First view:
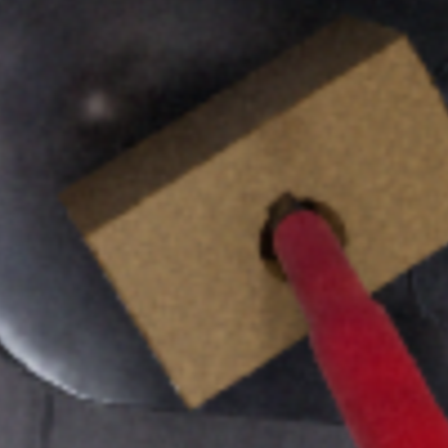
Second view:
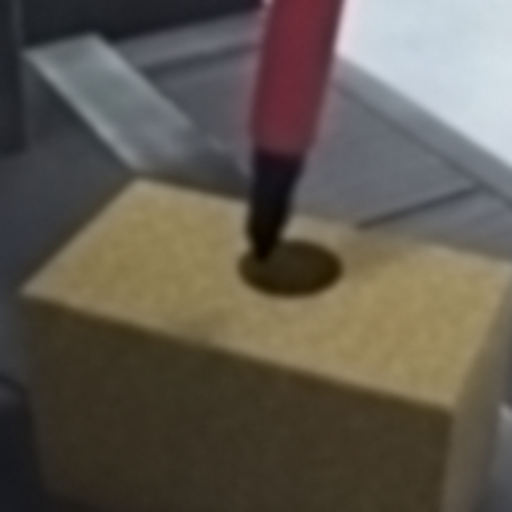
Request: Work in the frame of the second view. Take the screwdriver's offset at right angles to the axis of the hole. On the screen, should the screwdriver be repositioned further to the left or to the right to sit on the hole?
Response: It should be repositioned further to the right.
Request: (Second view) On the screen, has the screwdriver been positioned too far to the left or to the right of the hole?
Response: It has been positioned too far to the left.
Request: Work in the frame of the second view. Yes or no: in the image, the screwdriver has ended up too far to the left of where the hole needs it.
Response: Yes
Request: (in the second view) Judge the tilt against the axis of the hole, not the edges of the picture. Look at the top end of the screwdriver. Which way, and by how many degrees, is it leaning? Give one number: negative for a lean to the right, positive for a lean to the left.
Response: -9°
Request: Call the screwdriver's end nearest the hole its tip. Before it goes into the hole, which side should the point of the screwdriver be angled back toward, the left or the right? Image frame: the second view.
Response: It should be angled back toward the right.
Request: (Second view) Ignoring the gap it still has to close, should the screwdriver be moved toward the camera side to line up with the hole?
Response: No
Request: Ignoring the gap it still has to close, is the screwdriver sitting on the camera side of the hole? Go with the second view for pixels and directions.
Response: Yes
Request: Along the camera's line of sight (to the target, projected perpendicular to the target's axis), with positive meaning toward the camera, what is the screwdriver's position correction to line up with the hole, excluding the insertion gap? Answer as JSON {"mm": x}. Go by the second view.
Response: {"mm": -8.2}
